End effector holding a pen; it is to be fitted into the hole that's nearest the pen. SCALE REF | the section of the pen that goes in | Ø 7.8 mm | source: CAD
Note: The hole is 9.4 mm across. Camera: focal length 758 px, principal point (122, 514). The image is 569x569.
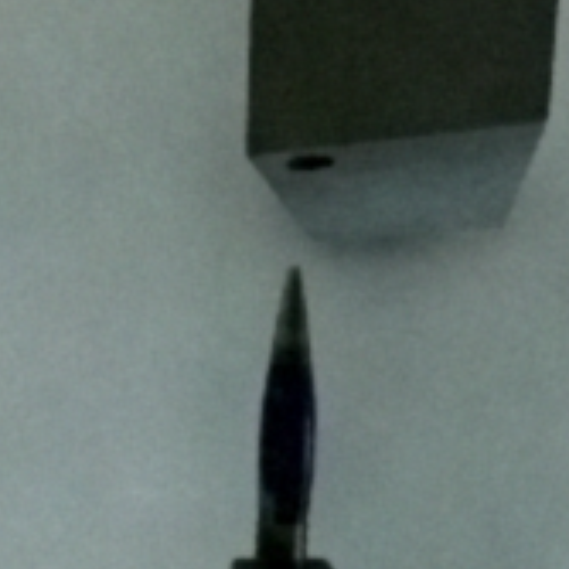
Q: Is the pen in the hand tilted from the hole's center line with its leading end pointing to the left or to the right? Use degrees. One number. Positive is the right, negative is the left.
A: 0
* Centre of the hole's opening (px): (309, 163)
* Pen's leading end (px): (294, 267)
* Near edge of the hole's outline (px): (310, 155)
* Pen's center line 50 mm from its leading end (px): (283, 515)
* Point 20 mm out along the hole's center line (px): (305, 268)
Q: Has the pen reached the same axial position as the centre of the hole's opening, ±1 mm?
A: No
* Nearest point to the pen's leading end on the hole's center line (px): (305, 268)
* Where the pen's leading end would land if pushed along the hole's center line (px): (298, 161)
